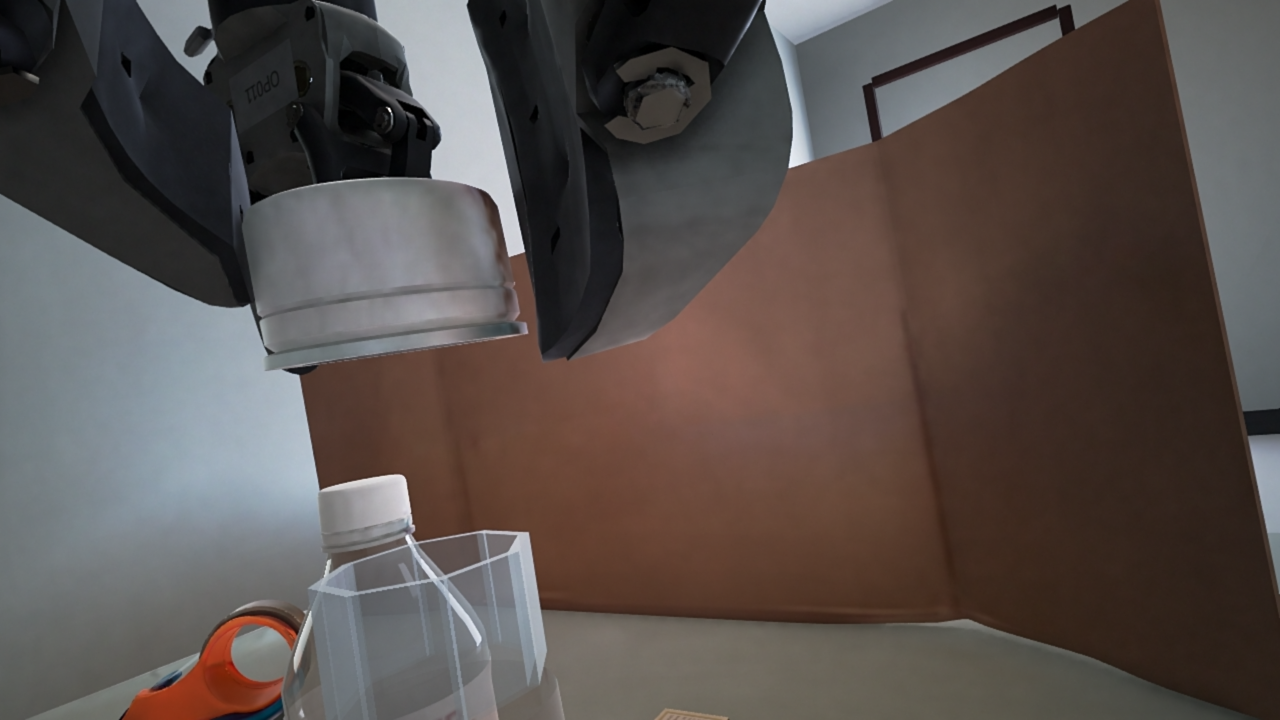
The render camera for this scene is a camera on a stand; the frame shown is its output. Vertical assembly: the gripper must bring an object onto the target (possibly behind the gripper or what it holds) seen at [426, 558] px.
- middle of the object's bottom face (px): (404, 351)
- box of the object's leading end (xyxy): [263, 333, 527, 370]
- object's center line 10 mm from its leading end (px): (392, 277)
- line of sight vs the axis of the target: 79°
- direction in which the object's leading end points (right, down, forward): [0.14, 0.99, 0.05]
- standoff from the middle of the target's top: 2.73 cm
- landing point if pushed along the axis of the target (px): (434, 551)
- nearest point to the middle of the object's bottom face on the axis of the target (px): (395, 350)
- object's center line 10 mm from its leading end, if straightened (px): (393, 278)

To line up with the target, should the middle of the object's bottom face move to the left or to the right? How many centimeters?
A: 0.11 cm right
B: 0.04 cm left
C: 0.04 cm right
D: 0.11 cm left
D

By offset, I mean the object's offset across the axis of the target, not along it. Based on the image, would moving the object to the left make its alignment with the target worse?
No

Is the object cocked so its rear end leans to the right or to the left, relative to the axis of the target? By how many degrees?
1° left

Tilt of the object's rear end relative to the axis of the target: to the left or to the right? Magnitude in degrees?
1° left

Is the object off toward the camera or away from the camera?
away from the camera

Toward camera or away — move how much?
2.8 mm toward the camera.
